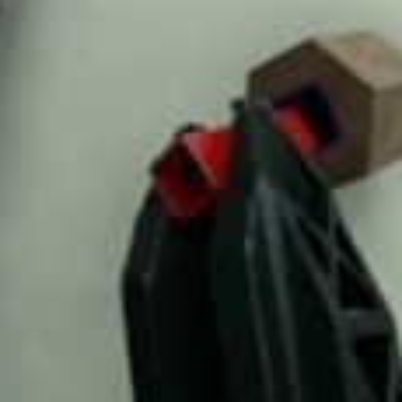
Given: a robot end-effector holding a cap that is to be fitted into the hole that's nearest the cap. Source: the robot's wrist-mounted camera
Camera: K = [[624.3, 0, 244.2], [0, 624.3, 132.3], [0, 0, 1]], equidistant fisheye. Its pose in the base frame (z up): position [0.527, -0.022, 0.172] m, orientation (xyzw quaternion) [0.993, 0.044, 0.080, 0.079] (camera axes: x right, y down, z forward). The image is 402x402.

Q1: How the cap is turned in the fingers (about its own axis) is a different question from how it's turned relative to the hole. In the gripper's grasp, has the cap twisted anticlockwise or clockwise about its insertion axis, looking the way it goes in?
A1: Anticlockwise
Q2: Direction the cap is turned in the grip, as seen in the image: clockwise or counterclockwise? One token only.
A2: counterclockwise
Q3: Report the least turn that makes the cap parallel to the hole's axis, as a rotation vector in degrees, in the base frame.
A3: [0, -1, 0]
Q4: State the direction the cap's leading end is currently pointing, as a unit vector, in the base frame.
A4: [0.67, 0.10, -0.74]
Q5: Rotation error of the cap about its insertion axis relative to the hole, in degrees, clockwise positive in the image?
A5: -11
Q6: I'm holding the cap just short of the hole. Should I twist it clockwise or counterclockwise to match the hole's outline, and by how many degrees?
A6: Clockwise, 11 degrees.
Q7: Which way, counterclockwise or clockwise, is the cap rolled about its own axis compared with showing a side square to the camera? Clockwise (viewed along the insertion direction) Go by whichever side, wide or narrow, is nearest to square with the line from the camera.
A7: Counterclockwise
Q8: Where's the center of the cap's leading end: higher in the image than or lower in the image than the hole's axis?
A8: Lower
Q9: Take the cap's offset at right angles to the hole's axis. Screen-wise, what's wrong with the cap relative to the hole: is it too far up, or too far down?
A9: It's too far down on the screen.
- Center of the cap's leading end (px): [290, 139]
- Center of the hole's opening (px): [304, 121]
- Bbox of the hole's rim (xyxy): [271, 83, 340, 158]
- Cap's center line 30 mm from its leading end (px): [199, 172]
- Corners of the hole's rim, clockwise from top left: [271, 105], [317, 83], [340, 138], [293, 158]
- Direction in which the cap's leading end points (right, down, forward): [0.55, -0.17, 0.81]
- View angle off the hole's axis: 30°
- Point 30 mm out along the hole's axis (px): [220, 146]
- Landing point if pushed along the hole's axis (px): [307, 133]
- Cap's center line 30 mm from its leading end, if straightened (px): [197, 170]
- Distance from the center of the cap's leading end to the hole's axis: 2.6 mm
